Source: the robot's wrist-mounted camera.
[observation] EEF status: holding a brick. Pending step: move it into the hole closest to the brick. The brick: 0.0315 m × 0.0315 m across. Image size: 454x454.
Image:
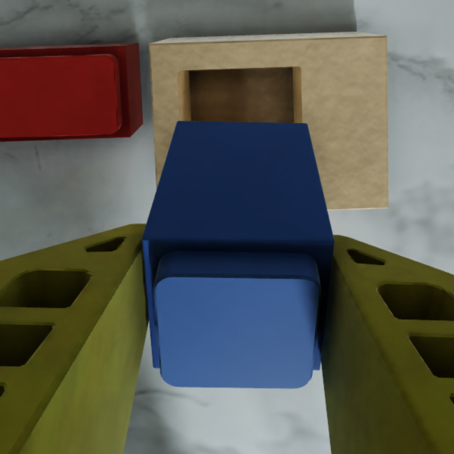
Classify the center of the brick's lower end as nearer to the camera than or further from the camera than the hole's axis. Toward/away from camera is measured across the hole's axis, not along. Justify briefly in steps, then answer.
Leading end at (241, 176), hole at (241, 129)
Gap along the axis ≈ 20.9 mm
Pushed straight in, it lands at (242, 151)
Its miss has a component of 22.4 px further from the camera
Scale that way ≈ 3.28 px/mm
Offset = 22.4 / 3.28 = 6.8 mm
So: Further
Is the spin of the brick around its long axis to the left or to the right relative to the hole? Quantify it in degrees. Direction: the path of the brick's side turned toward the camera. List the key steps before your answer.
Across its leading end, its midline runs from (179, 175) to (303, 177)
Matched to the hole, that would run from (179, 177) to (303, 174)
So it's rolled about 3° to the right
So: 3° right
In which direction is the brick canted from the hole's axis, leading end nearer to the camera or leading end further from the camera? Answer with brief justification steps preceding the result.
If it were straight, the brick would be seen about 20° from end-on
It's seen about 36° from end-on
Its tail end leans 36 - 20 = 16° further from the camera, so its leading end points nearer to the camera
So: Nearer
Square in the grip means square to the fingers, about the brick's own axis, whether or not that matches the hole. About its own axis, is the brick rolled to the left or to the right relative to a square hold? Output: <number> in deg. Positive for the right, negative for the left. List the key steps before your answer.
Across its leading end, its midline runs from (179, 175) to (303, 177)
Square in the fingers, that would run from (179, 174) to (303, 178)
So it's rolled about 1° to the left
So: -1
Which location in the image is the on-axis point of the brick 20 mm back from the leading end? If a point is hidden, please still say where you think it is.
(239, 233)
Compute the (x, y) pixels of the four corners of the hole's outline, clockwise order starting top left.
(176, 70), (300, 66), (303, 186), (182, 191)
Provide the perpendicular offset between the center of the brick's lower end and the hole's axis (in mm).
6.8
